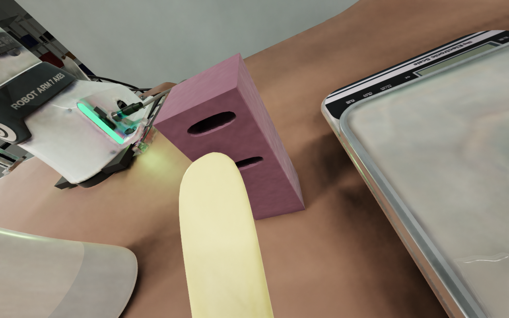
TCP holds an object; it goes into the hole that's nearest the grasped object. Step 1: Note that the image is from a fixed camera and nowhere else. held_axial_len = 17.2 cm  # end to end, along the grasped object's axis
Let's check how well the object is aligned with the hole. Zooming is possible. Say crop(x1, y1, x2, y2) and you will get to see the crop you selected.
crop(60, 58, 320, 318)
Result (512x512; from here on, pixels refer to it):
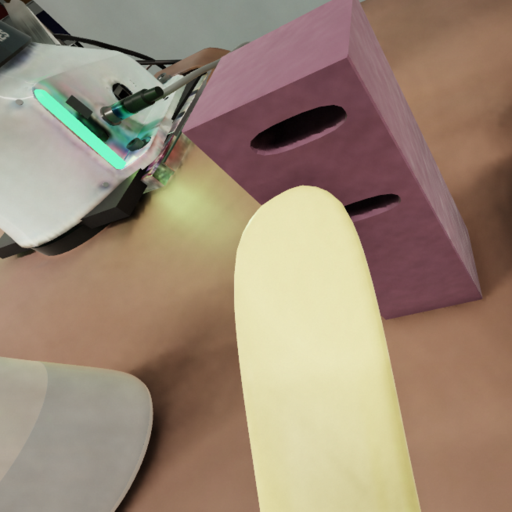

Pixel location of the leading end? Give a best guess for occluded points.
(283, 194)

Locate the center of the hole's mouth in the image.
(296, 131)

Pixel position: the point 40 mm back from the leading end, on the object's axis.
(324, 448)

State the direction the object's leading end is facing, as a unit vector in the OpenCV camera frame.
[-0.28, -0.77, 0.57]

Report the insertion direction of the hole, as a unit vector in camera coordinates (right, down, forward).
[-0.02, -0.75, 0.67]

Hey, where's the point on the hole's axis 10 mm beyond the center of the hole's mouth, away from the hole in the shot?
(290, 163)

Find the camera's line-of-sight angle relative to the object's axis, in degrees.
51°

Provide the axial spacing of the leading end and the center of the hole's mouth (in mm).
19 mm

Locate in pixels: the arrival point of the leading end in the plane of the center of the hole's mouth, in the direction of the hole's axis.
(296, 130)

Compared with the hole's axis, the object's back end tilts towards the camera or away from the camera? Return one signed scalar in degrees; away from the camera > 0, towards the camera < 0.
0

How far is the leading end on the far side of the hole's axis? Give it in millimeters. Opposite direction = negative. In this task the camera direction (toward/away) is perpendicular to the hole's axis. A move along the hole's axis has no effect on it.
0

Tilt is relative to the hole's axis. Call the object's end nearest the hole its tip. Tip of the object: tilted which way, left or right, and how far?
16° to the left

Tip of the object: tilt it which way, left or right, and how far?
16° to the right

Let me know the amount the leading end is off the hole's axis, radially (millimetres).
0 mm
